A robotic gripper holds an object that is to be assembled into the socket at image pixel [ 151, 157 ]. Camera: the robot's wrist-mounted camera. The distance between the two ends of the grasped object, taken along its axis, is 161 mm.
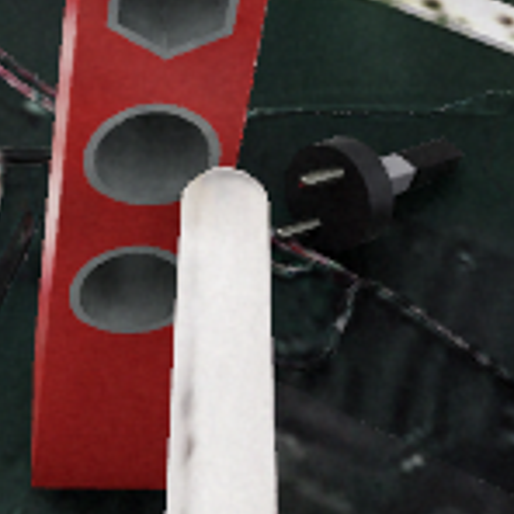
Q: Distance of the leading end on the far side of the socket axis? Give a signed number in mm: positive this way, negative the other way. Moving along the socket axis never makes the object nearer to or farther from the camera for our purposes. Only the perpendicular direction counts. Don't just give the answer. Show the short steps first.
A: Leading end at (224, 191), socket at (151, 157)
Gap along the axis ≈ 0.6 mm
Pushed straight in, it lands at (224, 189)
Its miss has a component of 40.9 px away from the camera
Scale that way ≈ 3.81 px/mm
Offset = 40.9 / 3.81 = 10.7 mm
=> 10.7

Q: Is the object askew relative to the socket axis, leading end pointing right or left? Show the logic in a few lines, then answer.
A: Leading end at (224, 191)
50 mm back along its center line: (224, 414)
If it were straight, that would be at (260, 409)
The difference has a component of 37.0 px left
At about 6.15 px/mm, that's 37.0 / 6.15 = 6.0 mm
Its back end leans asin(6.0 / 50) = 7° that way, so its leading end points right
=> Right

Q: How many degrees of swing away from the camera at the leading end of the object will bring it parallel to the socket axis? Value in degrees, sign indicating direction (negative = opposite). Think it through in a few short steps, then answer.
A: If it were straight, the object would be seen about 44° from end-on
It's seen about 45° from end-on
Its back end leans 45 - 44 = 1° away from the camera, so its leading end points toward the camera
=> 1
